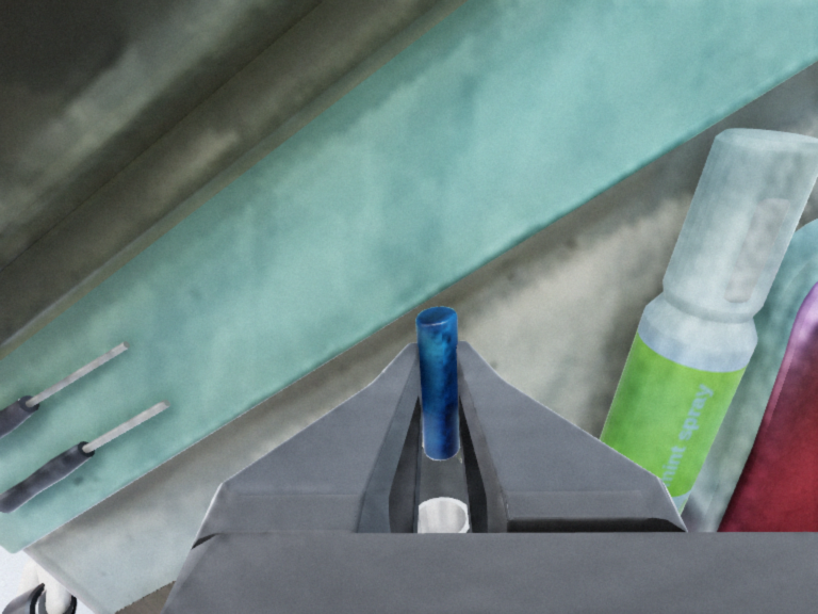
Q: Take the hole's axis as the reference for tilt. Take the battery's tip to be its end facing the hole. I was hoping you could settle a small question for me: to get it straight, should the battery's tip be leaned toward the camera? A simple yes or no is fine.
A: Yes
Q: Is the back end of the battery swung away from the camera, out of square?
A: No
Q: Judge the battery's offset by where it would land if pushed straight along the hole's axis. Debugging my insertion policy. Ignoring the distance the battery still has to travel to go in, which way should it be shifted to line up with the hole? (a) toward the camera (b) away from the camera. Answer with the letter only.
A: a
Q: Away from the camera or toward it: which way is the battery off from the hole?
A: away
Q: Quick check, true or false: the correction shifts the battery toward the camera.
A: True
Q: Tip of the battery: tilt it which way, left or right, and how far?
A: 3° to the right
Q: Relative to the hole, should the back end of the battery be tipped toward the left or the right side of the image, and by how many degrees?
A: Toward the left side, 3 degrees
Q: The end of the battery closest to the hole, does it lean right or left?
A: It leans left.
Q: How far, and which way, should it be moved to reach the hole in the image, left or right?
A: 3 mm left
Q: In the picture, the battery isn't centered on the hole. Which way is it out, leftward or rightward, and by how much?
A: Rightward, 3 mm
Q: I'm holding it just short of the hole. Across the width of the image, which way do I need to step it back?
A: To the left.
